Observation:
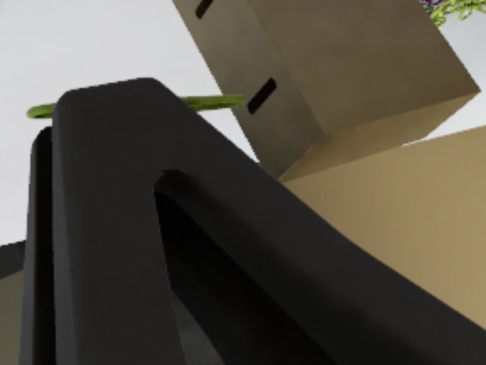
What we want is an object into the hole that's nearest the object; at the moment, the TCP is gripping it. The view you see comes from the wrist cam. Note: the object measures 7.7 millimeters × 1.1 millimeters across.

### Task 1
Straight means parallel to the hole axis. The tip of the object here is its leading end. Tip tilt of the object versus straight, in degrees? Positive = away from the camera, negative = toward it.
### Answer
-3°
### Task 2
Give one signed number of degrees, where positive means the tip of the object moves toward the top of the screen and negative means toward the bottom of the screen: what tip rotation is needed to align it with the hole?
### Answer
8
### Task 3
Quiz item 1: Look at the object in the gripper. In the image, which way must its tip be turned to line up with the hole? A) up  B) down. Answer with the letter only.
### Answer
A
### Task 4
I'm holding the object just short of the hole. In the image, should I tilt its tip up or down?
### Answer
Up
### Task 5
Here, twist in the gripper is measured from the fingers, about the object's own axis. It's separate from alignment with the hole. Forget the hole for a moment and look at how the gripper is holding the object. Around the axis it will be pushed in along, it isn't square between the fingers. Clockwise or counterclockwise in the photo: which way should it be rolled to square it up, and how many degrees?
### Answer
counterclockwise, 21 degrees
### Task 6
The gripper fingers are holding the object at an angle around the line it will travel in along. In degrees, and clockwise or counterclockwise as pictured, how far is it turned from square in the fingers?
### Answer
21 degrees, clockwise
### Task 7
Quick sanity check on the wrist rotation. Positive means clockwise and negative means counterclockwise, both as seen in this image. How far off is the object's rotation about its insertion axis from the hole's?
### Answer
22°
